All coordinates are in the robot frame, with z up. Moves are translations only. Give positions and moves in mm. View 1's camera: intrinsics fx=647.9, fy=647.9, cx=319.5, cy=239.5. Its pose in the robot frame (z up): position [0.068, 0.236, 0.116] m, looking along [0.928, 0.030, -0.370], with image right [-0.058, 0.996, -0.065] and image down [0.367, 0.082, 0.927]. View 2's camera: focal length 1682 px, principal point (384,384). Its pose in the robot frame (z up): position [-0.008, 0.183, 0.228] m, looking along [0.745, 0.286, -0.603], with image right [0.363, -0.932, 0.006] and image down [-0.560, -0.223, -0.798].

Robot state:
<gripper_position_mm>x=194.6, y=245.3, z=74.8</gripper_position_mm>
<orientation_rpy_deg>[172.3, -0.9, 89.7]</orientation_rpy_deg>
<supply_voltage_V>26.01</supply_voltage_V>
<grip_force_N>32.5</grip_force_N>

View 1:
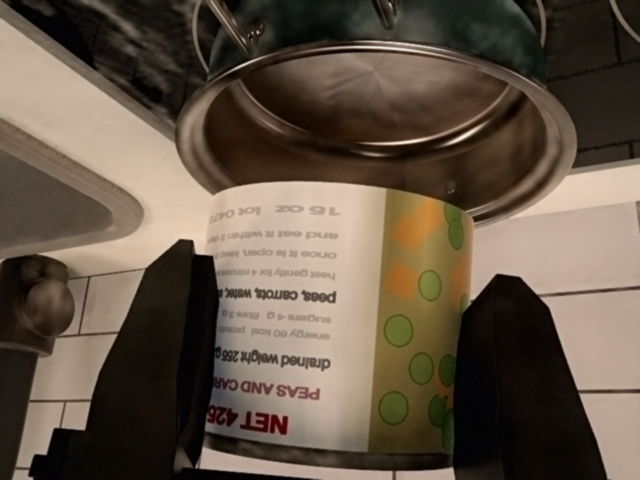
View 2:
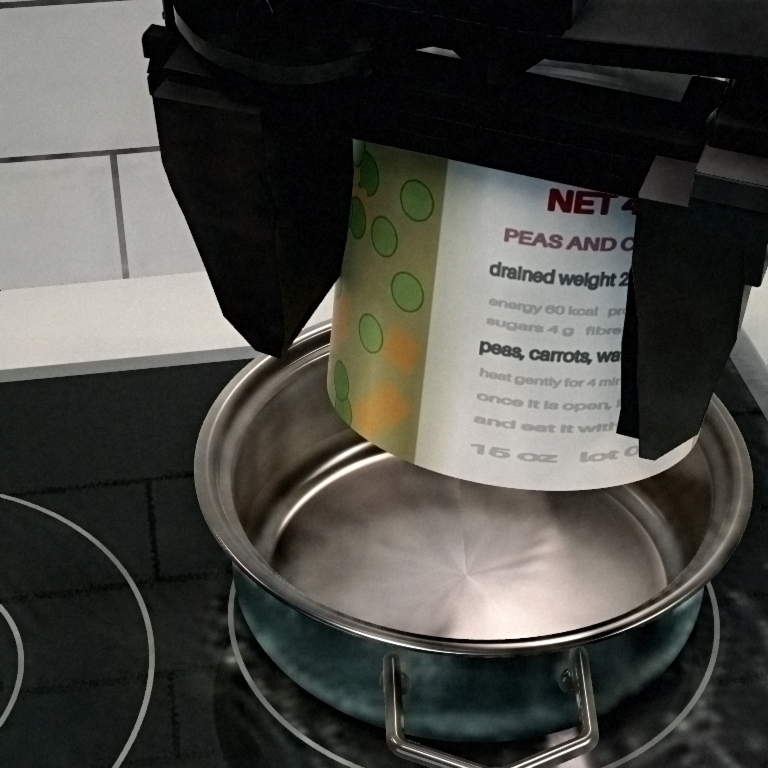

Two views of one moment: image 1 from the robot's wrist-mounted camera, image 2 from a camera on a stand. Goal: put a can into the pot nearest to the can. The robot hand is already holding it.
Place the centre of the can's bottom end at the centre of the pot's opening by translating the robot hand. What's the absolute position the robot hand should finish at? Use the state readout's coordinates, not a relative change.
x=194.2, y=252.0, z=61.0
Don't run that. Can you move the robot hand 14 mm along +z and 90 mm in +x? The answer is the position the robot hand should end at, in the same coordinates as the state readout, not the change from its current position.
x=284.6, y=245.3, z=88.8
